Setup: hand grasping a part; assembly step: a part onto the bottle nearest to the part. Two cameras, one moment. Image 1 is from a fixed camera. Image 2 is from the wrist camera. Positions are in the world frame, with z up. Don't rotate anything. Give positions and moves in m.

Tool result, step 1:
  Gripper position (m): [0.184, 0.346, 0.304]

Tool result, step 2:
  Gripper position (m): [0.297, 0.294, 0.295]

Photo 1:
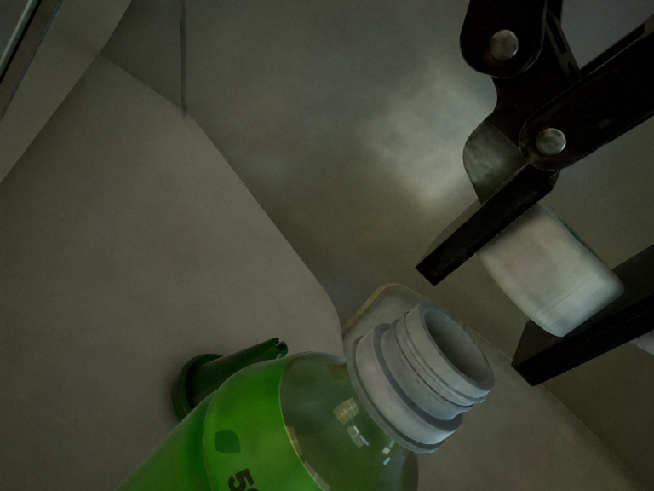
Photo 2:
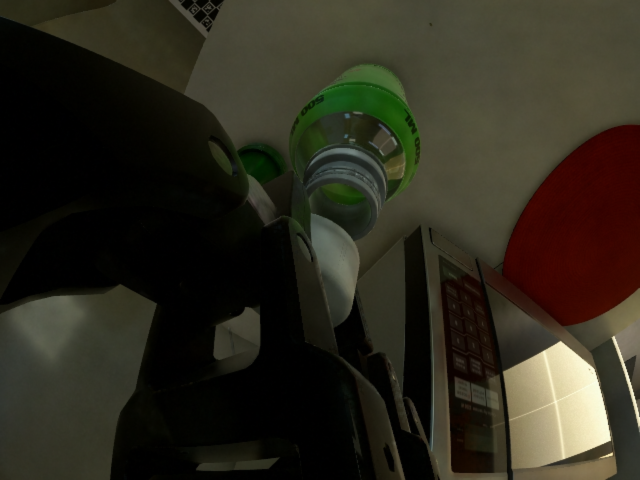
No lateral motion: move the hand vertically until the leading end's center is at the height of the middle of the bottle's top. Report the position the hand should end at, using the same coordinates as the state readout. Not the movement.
[0.297, 0.294, 0.277]

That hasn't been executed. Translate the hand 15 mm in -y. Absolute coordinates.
[0.297, 0.279, 0.295]

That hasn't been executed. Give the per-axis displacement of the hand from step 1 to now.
[0.113, -0.052, -0.009]
